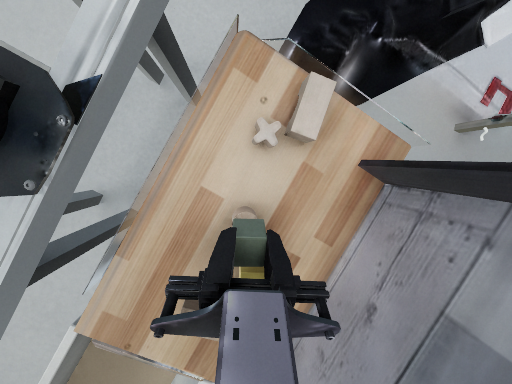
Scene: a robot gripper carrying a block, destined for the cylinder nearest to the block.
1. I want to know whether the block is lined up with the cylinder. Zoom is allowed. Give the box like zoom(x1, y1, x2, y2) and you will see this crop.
zoom(190, 190, 290, 290)
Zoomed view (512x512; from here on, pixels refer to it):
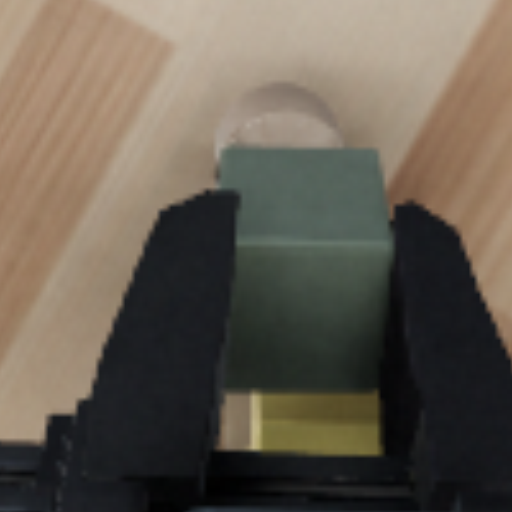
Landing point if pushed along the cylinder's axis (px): [286, 164]
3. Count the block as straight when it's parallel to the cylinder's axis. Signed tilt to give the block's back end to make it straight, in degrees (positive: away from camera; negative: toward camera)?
-15°
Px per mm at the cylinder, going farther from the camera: 4.8
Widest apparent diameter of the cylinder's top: 142 px
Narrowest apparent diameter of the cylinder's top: 135 px
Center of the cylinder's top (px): [284, 180]
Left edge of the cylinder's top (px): [214, 195]
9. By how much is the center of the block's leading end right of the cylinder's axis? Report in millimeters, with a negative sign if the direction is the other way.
1.0
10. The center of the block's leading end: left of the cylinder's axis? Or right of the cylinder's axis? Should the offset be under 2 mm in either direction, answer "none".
none
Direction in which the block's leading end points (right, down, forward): [-0.05, -0.40, 0.92]
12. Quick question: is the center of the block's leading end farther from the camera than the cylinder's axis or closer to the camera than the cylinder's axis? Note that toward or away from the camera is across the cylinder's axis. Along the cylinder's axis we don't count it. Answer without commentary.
Closer
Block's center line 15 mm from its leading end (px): [298, 270]
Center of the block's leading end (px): [297, 216]
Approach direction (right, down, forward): [-0.10, -0.13, 0.99]
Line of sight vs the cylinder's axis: 17 degrees
